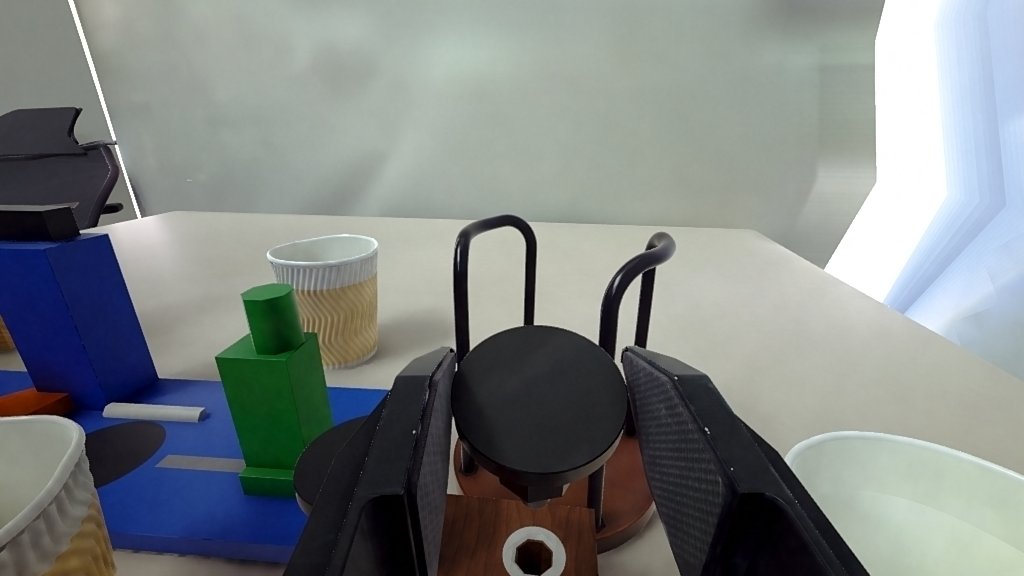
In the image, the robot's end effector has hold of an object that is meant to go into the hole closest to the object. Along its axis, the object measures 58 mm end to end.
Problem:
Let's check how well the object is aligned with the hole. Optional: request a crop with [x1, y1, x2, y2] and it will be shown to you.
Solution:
[410, 286, 700, 576]
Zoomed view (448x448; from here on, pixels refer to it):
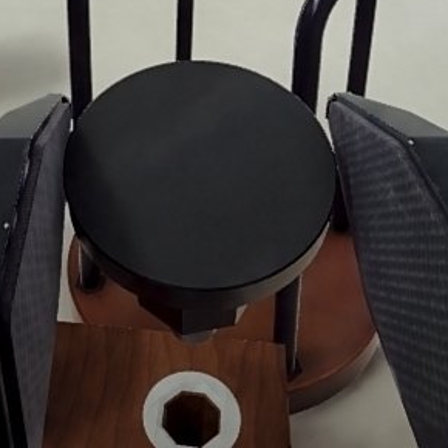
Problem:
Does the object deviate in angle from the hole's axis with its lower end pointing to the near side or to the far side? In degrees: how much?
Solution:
far side, 20°
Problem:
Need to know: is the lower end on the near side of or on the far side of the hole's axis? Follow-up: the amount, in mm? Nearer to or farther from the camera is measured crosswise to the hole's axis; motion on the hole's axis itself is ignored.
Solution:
far side, 6.1 mm
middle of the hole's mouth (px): (191, 414)
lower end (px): (192, 326)
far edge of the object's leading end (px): (193, 306)
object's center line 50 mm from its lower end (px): (197, 187)
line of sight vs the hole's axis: 37°
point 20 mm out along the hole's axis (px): (193, 342)
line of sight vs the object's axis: 23°
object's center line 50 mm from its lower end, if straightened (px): (198, 114)
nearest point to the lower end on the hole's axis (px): (193, 352)
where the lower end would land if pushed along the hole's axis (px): (191, 387)
